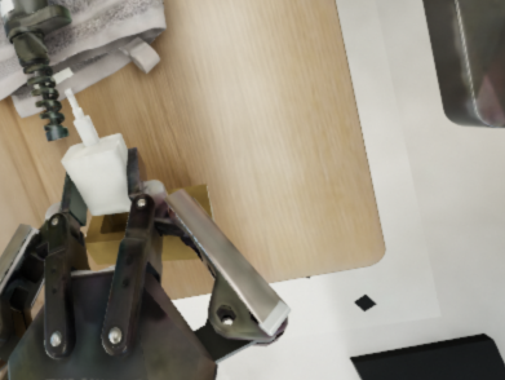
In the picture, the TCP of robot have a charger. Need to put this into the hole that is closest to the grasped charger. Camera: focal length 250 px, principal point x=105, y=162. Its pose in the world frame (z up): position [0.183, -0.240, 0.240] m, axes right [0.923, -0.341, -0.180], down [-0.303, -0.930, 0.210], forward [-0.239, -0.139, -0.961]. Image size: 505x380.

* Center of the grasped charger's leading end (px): x=122, y=212
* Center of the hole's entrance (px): x=126, y=219
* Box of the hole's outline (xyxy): [99, 205, 152, 234]
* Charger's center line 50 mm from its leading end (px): x=94, y=155
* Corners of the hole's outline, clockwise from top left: x=105, y=212, x=152, y=205, x=151, y=228, x=99, y=234
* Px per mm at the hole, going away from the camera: 0.9
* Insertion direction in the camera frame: [0.38, 0.78, 0.49]
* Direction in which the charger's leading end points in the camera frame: [0.38, 0.80, 0.47]
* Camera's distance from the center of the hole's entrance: 19.0 cm
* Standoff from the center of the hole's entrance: 9.8 mm
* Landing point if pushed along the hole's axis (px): x=127, y=221
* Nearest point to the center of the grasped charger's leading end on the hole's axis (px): x=121, y=210
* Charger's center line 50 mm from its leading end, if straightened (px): x=94, y=156

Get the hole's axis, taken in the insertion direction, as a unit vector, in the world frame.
[0.00, -0.93, -0.38]

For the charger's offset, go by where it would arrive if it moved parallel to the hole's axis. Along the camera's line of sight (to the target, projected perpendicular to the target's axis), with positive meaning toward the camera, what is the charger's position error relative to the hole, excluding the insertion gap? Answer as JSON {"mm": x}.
{"mm": 2.4}

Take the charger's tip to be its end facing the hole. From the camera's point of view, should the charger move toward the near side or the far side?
Toward the far side.

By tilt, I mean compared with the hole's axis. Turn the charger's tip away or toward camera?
away

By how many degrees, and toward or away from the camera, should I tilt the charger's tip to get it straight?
2 degrees, away from the camera.

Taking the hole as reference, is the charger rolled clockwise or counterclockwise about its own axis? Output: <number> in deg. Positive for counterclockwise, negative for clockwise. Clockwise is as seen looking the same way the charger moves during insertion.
-1

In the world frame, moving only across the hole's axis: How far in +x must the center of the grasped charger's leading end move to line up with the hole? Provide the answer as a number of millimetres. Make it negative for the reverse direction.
-0.9

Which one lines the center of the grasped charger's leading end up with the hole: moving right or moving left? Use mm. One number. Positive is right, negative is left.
-0.2

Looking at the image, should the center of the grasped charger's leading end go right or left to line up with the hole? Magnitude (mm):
Left, 0.2 mm

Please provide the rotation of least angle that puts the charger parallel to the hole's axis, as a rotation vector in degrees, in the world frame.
[2, 0, 0]

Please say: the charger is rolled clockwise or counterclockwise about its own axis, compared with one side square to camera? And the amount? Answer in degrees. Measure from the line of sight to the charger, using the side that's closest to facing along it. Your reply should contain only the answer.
Clockwise, 29 degrees

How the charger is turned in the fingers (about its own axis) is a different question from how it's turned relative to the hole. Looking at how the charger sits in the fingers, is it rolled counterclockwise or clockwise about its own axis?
Clockwise
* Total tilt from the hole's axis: 2 degrees
